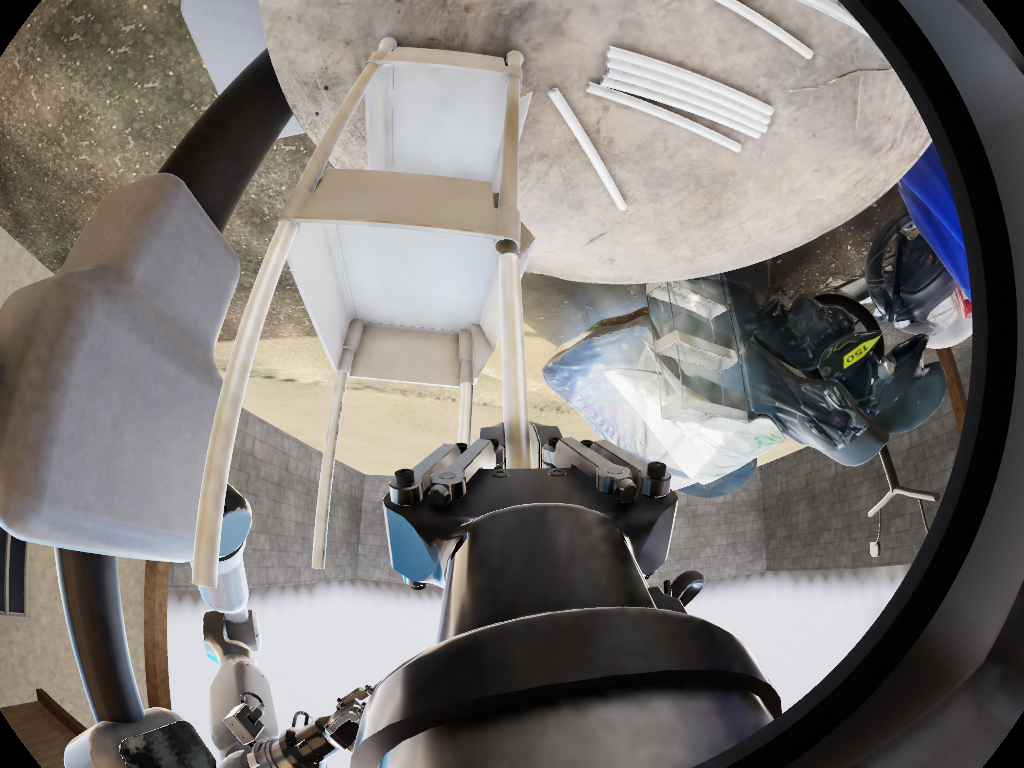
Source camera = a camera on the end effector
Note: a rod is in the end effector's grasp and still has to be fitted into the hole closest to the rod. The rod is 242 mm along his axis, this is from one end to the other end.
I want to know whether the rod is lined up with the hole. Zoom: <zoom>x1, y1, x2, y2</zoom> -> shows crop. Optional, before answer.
<zoom>460, 210, 570, 320</zoom>
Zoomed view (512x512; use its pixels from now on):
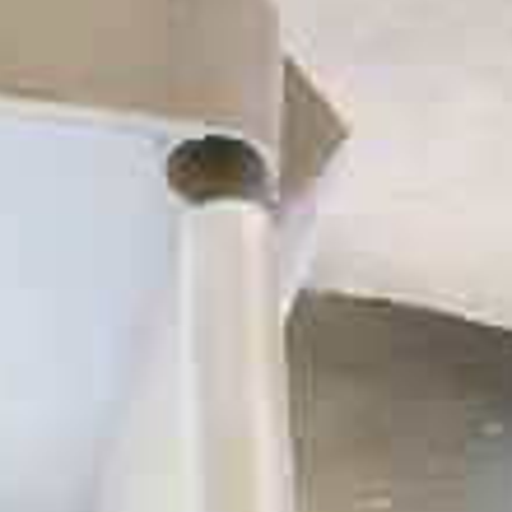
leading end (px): (228, 229)
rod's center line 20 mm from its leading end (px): (232, 335)
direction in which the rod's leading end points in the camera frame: [-0.04, -0.92, 0.40]
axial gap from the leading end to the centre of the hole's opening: 0.31 cm
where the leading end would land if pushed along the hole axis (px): (228, 213)
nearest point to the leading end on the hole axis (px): (215, 186)
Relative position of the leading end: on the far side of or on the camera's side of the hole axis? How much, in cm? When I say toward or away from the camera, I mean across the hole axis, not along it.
0.97 cm to the far side
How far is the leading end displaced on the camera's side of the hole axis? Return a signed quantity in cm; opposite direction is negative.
-0.97
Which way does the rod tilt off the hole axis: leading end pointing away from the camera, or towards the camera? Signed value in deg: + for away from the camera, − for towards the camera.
1
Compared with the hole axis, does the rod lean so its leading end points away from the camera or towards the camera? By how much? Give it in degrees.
1 degree away
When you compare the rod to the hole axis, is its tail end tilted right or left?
right
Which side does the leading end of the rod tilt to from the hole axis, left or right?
left
